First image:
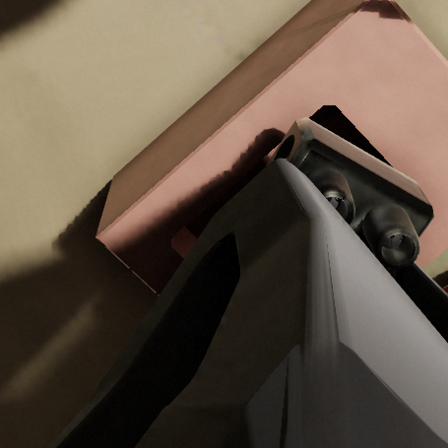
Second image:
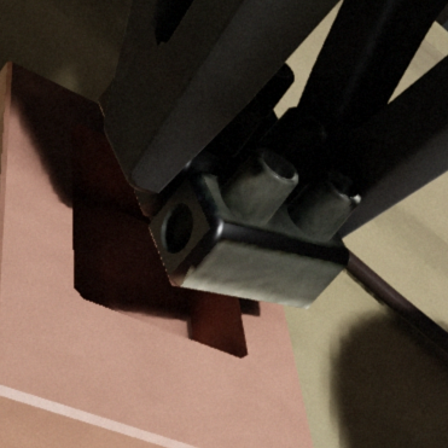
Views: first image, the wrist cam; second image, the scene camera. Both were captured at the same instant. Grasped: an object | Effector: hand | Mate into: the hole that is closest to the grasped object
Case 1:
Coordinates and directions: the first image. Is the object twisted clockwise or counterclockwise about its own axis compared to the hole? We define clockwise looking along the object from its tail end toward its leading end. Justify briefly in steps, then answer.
Across its leading end, its midline runs from (243, 318) to (360, 146)
Matched to the hole, that would run from (221, 302) to (382, 164)
So it's rolled about 16° counterclockwise
Answer: Counterclockwise
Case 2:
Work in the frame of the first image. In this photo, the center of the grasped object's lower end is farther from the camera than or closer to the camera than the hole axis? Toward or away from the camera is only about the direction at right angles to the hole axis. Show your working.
The first image: leading end at (301, 234), hole at (297, 222)
The second image: leading end at (198, 207), hole at (156, 235)
Let g be the gap along the axis, d the offset away from the first image's camera, and s the offset to the right in the first image
s ≈ 0.1 mm
In the first image it looks 1.7 mm out along the axis: 0.47 g + 0.88 d = 1.7
In the second image it looks 5.8 mm out along the axis: 0.86 g + 0.02 d - 0.52 s = 5.8
Solving: g = 6.8 mm, d = -1.7 mm
Answer: Closer
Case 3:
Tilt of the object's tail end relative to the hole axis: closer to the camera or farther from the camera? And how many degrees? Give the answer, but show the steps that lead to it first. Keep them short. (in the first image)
Leading end at (301, 234)
10 mm back along its center line: (310, 271)
If it were straight, that would be at (309, 271)
The difference has a component of 0.3 px farther from the camera
At about 6.8 px/mm, that's 0.3 / 6.8 = 0.0 mm
Its tail end leans asin(0.0 / 10) = 0° that way
Answer: 0°
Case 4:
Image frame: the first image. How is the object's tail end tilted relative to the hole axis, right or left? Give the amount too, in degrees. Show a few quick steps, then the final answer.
Leading end at (301, 234)
10 mm back along its center line: (310, 271)
If it were straight, that would be at (309, 271)
The difference has a component of 1.0 px right
At about 7.57 px/mm, that's 1.0 / 7.57 = 0.1 mm
Its tail end leans asin(0.1 / 10) = 1° that way, so its leading end points left
Answer: 1° right
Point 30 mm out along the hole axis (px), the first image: (325, 345)
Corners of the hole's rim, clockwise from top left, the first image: (166, 242), (330, 99), (426, 203), (266, 337)
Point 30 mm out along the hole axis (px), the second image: (301, 60)
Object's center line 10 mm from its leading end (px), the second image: (245, 150)
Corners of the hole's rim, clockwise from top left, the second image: (70, 119), (219, 190), (249, 361), (73, 295)
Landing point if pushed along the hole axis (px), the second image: (167, 245)
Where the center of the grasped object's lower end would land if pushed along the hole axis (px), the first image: (295, 212)
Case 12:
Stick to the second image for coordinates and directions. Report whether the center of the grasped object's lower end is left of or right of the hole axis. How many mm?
1.7 mm right
